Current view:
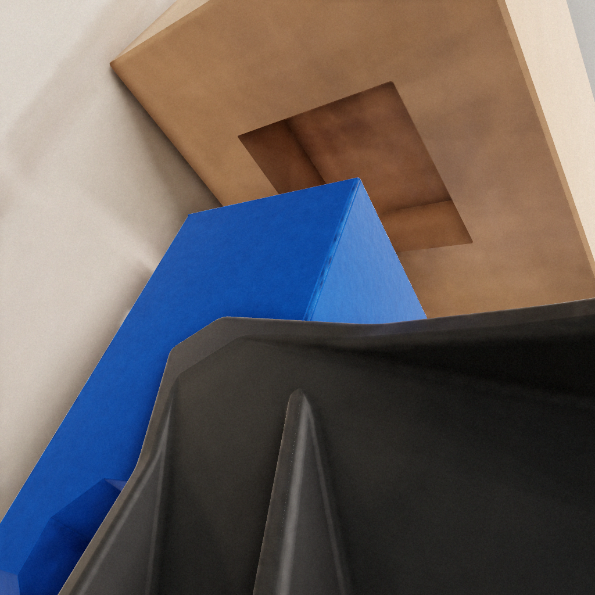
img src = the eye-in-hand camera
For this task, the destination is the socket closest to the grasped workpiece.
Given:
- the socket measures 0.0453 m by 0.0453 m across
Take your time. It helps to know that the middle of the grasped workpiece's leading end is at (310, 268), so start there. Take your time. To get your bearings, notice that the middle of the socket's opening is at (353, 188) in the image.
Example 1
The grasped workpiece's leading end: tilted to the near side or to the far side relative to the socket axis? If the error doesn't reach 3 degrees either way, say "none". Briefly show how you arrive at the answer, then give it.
If it were straight, the grasped workpiece would be seen about 56° from end-on
It's seen about 51° from end-on
Its back end leans 56 - 51 = 5° to the near side, so its leading end points to the far side
Answer: far side

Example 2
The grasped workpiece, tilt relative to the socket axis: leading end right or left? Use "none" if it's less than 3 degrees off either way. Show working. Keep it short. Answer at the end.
Leading end at (310, 268)
10 mm back along its center line: (297, 300)
If it were straight, that would be at (292, 300)
The difference has a component of 4.4 px right
At about 4.42 px/mm, that's 4.4 / 4.42 = 1.0 mm
Its back end leans asin(1.0 / 10) = 6° that way, so its leading end points left
Answer: left

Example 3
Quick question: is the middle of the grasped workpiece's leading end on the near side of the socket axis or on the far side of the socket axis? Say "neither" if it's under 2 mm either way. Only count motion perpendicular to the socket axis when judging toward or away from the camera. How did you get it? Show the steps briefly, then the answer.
Leading end at (310, 268), socket at (353, 188)
Gap along the axis ≈ 22.2 mm
Pushed straight in, it lands at (344, 205)
Its miss has a component of 19.1 px to the far side
Scale that way ≈ 2.74 px/mm
Offset = 19.1 / 2.74 = 7.0 mm
Answer: far side

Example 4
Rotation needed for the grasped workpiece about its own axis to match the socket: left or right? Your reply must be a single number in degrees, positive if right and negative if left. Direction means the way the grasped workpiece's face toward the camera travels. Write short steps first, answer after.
Across its leading end, its midline runs from (236, 277) to (398, 256)
Matched to the socket, that would run from (241, 284) to (394, 249)
So it's rolled about 6° right
Answer: -6

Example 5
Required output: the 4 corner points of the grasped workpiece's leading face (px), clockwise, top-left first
(187, 213), (359, 176), (429, 321), (276, 331)

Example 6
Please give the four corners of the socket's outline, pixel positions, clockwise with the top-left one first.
(236, 136), (392, 80), (473, 243), (326, 260)

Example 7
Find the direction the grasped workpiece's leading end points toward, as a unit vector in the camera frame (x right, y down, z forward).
[0.29, -0.75, 0.59]

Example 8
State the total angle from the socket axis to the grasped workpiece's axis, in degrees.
8 degrees
